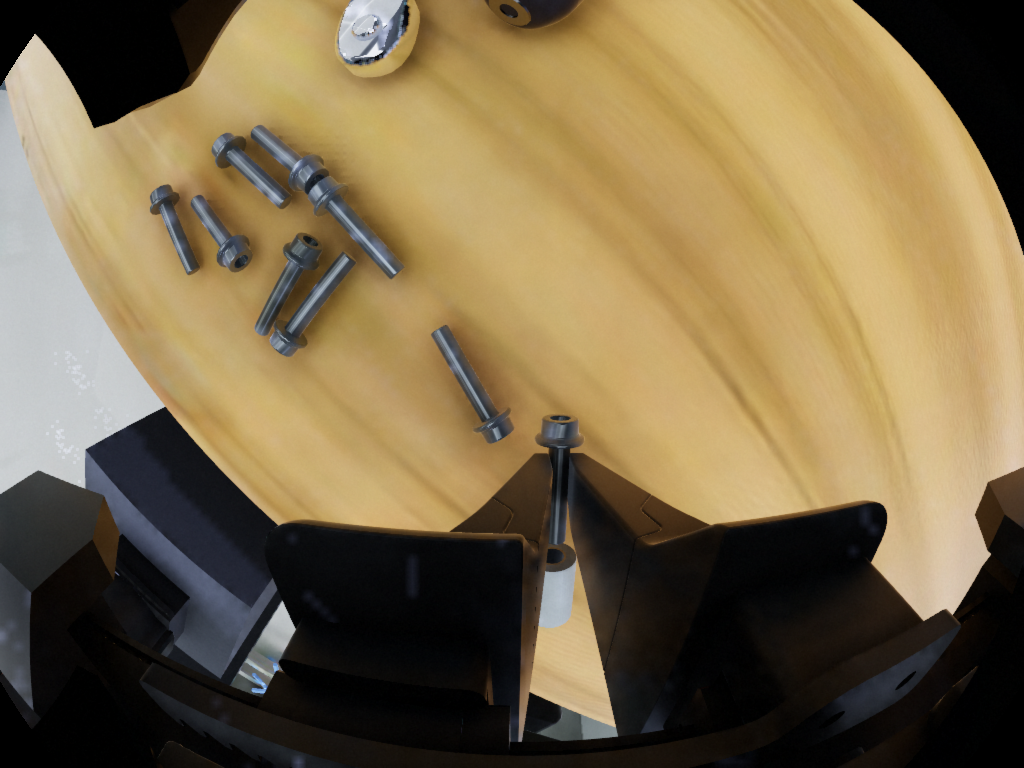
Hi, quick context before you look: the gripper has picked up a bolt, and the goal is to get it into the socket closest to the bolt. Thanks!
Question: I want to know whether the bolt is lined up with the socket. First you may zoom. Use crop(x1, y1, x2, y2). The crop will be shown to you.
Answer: crop(450, 440, 600, 590)
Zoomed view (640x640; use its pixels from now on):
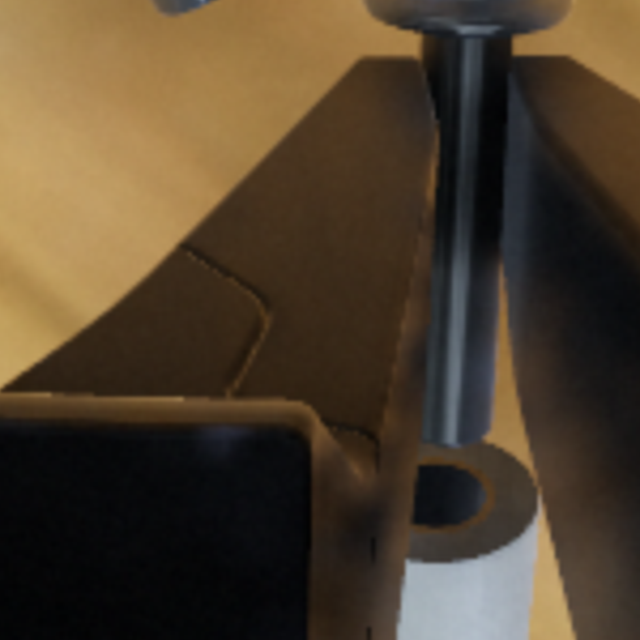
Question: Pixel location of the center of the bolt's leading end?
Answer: (449, 427)
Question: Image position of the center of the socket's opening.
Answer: (435, 494)
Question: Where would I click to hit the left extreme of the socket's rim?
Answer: (384, 492)
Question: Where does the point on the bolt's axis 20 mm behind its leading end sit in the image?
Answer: (462, 157)
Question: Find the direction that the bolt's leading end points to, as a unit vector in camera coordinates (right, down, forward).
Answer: [0.00, 0.99, 0.17]
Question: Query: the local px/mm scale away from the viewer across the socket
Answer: 9.3
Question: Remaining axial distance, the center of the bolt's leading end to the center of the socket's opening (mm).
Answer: 4.8 mm
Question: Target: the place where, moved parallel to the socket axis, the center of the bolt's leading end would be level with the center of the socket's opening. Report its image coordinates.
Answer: (446, 481)
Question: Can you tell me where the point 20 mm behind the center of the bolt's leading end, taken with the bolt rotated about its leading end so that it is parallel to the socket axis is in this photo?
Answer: (460, 174)
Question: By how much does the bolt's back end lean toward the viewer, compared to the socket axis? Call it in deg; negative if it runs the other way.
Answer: -7
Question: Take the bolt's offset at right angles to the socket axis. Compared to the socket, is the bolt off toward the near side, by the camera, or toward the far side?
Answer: Toward the far side, 1.5 mm.
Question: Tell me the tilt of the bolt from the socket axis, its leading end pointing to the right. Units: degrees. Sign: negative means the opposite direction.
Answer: 0
